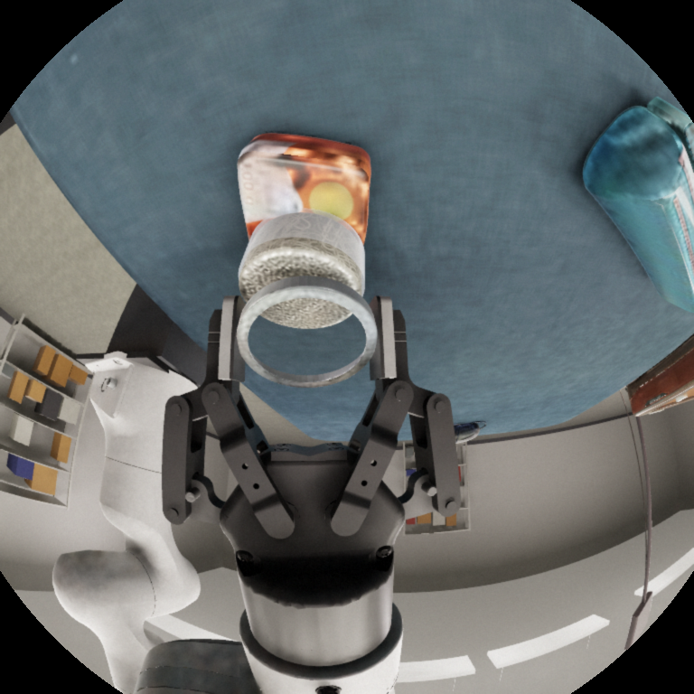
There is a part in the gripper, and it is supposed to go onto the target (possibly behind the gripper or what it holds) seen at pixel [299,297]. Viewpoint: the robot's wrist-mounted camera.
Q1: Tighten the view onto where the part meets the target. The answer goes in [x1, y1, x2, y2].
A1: [150, 170, 410, 430]
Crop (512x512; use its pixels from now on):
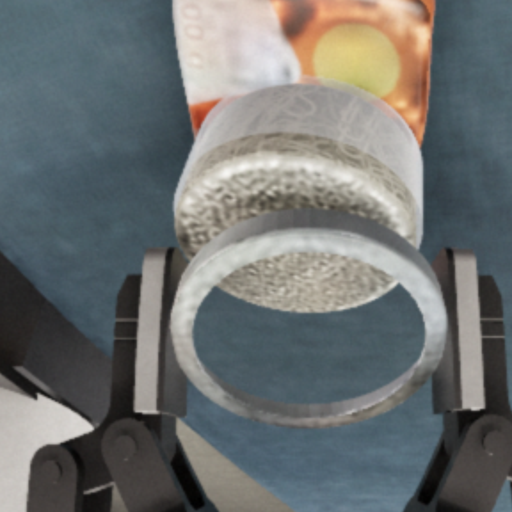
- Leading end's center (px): (309, 323)
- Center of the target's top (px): (293, 250)
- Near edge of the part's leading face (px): (324, 208)
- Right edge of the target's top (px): (412, 267)
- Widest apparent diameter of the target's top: 243 px
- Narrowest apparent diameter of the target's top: 152 px
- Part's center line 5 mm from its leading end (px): (309, 338)
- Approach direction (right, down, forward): [0.03, -0.87, 0.48]
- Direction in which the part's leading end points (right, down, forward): [-0.10, -0.72, 0.69]
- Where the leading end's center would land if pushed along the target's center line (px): (314, 279)
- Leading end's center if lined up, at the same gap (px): (286, 295)
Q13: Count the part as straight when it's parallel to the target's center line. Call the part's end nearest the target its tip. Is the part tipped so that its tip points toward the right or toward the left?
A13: Its tip points toward the left.
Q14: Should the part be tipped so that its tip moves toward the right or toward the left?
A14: Its tip should move toward the right.
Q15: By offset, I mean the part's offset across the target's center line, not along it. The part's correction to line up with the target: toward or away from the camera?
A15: Toward
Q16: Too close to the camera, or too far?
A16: Too far.
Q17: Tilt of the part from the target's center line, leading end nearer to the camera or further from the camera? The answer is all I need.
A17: Further
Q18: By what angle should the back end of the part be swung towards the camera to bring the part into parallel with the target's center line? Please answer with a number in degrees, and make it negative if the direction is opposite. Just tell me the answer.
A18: -16
